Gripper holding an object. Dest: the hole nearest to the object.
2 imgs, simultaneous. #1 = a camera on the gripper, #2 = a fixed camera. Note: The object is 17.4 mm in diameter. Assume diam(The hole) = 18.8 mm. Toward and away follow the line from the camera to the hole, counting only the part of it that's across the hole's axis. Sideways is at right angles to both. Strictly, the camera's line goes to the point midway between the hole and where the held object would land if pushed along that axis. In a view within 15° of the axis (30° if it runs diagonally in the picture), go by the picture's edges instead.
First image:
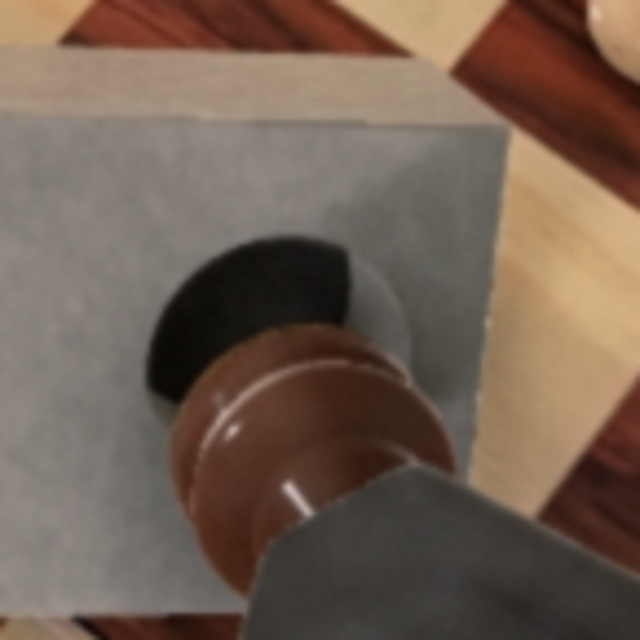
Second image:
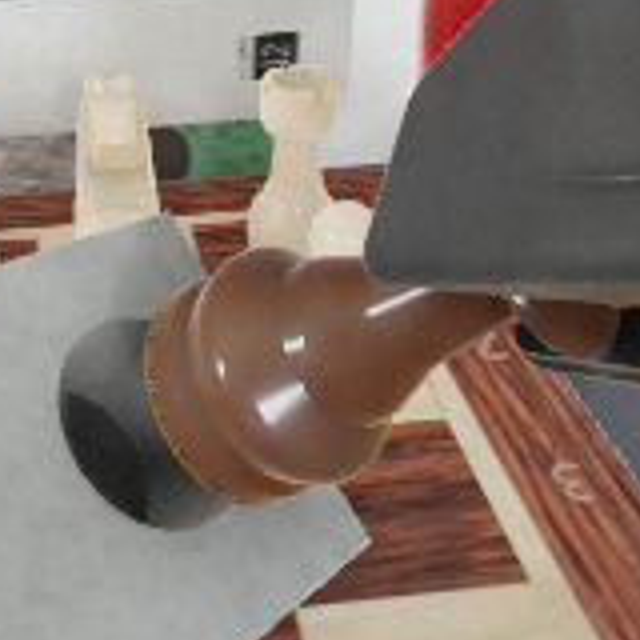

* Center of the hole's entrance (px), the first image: (279, 366)
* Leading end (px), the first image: (295, 444)
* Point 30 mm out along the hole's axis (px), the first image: (398, 542)
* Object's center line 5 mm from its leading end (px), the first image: (317, 479)
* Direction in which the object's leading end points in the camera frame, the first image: [-0.23, -0.39, 0.89]
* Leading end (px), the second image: (233, 391)
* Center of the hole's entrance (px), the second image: (157, 419)
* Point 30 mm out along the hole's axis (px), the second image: (422, 241)
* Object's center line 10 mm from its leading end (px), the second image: (334, 344)
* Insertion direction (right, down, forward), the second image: [-0.53, 0.47, 0.70]
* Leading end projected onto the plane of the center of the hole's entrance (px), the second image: (156, 441)
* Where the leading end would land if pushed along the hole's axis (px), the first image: (258, 387)

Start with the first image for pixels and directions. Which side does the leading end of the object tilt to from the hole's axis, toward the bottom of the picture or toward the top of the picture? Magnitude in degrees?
6 deg up

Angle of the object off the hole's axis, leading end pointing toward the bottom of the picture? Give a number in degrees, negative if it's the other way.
-6

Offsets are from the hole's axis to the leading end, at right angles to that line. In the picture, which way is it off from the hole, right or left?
left

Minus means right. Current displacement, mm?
1.4 mm

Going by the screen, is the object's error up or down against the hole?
The error is down on the screen.

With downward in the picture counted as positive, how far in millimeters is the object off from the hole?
+1.5 mm

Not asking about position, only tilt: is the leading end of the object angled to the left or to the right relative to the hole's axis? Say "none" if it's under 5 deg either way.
none

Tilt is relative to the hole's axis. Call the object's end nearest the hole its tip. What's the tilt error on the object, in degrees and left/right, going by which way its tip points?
3° left
